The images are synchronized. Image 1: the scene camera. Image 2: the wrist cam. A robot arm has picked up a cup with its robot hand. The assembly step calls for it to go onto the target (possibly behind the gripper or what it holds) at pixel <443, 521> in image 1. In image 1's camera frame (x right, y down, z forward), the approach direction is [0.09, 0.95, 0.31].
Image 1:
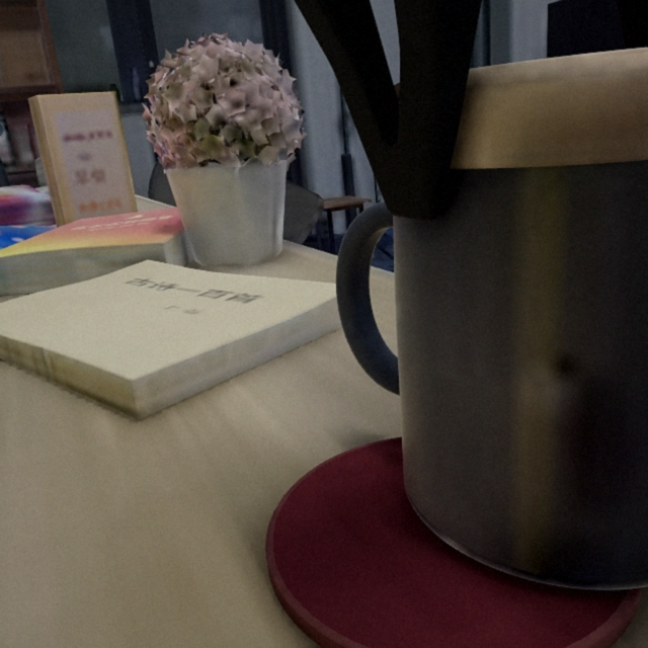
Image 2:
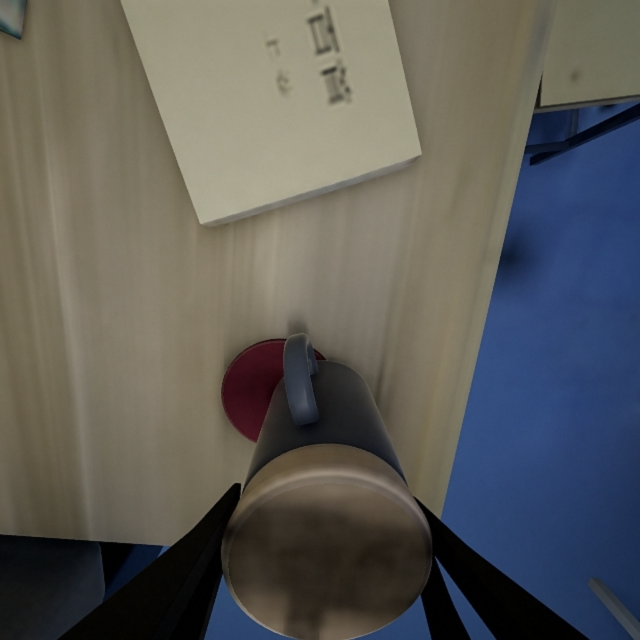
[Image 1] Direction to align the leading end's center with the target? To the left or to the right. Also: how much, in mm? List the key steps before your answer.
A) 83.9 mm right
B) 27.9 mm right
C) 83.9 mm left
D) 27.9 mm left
Leading end at (551, 484), target at (443, 521)
Gap along the axis ≈ 1.8 mm
Pushed straight on, it lands at (551, 490)
Its miss has a component of 108.7 px to the right
Scale that way ≈ 3.9 px/mm
Offset = 108.7 / 3.9 = 27.9 mm
=> D
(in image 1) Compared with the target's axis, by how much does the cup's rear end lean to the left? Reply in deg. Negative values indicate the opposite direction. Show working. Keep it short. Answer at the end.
Leading end at (551, 484)
50 mm back along its center line: (558, 310)
If it were straight, that would be at (557, 310)
The difference has a component of 0.3 px to the right
At about 4.3 px/mm, that's 0.3 / 4.3 = 0.1 mm
Its rear end leans asin(0.1 / 50) = 0° that way
=> 0
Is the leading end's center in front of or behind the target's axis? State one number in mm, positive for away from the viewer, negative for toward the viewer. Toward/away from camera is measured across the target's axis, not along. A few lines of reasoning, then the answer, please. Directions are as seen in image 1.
Image 1: leading end at (551, 484), target at (443, 521)
Image 2: leading end at (322, 408), target at (281, 397)
Let g be the gap along the axis, d the offset away from image 1's camera, and s the offset to the right in image 1
s ≈ 27.9 mm
In image 1 it looks 10.3 mm out along the axis: 0.8 g + 0.59 d - 0.06 s = 10.3
In image 2 it looks 0.7 mm out along the axis: 0.5 g - 0.73 d + 0.46 s = 0.7
Solving: g = 1.8 mm, d = 17.9 mm
=> +17.9
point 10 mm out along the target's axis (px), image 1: (442, 487)
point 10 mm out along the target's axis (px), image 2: (279, 404)
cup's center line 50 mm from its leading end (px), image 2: (324, 455)
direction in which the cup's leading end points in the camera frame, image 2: [-0.02, -0.21, 0.98]
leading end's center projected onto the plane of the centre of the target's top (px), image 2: (322, 407)
